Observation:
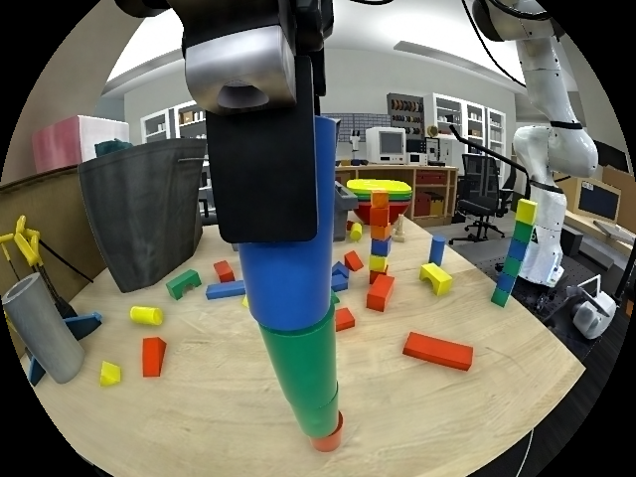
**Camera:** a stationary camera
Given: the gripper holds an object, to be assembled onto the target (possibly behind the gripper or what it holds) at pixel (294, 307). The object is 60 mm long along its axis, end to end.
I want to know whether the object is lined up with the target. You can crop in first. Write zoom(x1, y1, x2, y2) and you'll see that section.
zoom(210, 200, 390, 380)
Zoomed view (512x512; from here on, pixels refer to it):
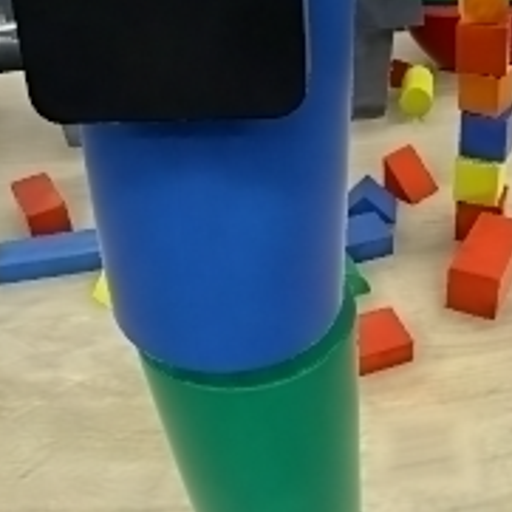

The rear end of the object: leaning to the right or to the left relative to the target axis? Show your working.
Leading end at (226, 292)
20 mm back along its center line: (216, 151)
If it were straight, that would be at (204, 151)
The difference has a component of 12.2 px to the right
At about 8.94 px/mm, that's 12.2 / 8.94 = 1.4 mm
Its rear end leans asin(1.4 / 20) = 4° that way, so its leading end points to the left
So: right

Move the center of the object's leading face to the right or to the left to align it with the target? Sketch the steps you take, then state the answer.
Leading end at (226, 292), target at (242, 305)
Gap along the axis ≈ 2.5 mm
Pushed straight on, it lands at (229, 306)
Its miss has a component of 13.0 px to the left
Scale that way ≈ 7.72 px/mm
Offset = 13.0 / 7.72 = 1.7 mm
So: right

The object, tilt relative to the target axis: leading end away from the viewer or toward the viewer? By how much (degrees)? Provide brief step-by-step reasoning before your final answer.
If it were straight, the object would be seen about 52° from end-on
It's seen about 51° from end-on
Its rear end leans 52 - 51 = 1° toward the viewer, so its leading end points away from the viewer
So: away, 1°
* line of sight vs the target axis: 50°
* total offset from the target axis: 1.7 mm
